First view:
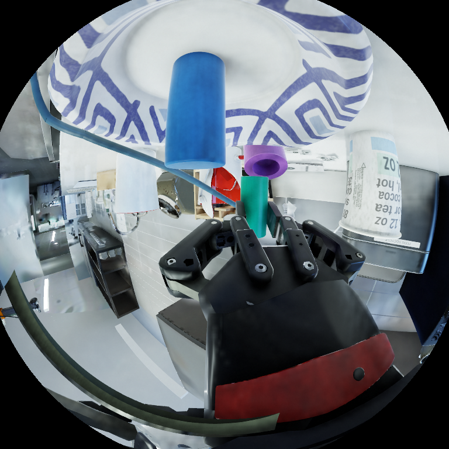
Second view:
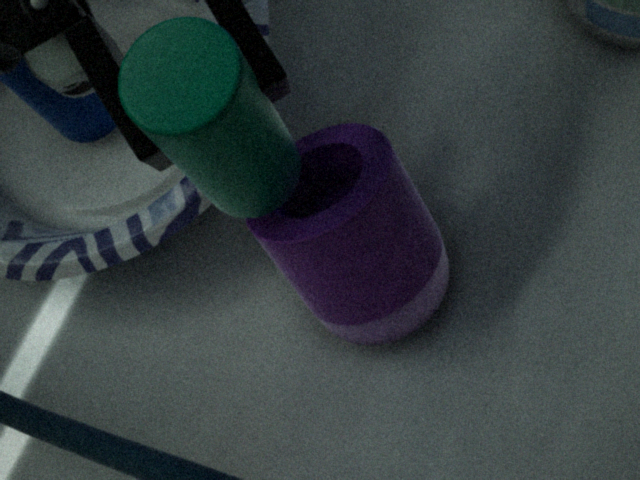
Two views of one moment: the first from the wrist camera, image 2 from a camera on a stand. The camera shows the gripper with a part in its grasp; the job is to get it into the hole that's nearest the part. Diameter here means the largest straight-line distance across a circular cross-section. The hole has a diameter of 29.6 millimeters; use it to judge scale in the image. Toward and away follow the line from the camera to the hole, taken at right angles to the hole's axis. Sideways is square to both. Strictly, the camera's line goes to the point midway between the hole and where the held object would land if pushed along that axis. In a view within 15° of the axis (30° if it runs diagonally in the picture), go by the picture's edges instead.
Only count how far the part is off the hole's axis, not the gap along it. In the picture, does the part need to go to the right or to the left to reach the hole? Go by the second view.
It needs to go to the right.
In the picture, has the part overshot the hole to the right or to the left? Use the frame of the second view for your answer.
It has overshot to the left.
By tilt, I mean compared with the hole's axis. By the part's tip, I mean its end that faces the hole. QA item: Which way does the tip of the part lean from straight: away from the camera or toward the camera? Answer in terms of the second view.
The tip leans 33° away from the camera.
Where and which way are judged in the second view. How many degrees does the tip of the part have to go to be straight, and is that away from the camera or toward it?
33°, toward the camera
